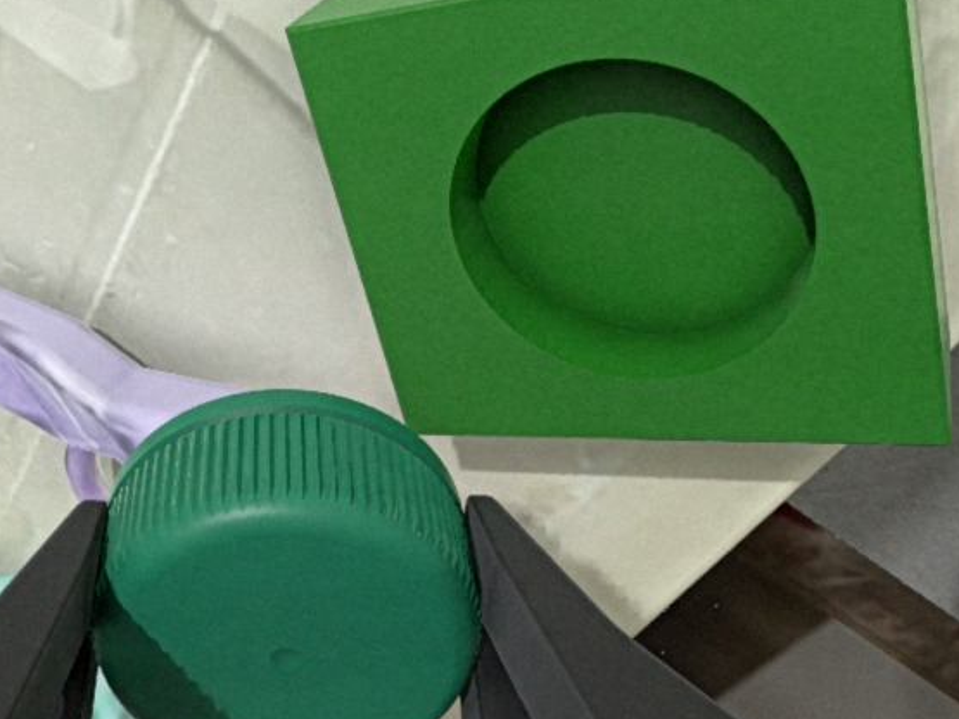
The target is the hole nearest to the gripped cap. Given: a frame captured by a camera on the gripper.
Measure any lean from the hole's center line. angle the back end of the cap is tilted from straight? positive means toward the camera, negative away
+11°
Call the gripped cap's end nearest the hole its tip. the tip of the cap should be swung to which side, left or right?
right
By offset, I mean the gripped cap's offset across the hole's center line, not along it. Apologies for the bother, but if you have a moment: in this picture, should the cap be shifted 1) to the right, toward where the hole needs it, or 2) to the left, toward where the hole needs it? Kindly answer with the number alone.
1
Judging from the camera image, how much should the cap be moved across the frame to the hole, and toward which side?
16.8 mm toward the right
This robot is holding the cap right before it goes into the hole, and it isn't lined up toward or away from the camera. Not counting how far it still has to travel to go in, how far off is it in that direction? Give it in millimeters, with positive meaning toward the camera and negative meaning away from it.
-35.2 mm
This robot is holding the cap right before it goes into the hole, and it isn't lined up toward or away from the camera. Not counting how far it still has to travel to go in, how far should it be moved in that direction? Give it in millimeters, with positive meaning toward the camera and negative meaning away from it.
+35.2 mm
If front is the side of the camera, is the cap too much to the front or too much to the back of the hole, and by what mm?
Too much to the back, 35.2 mm.
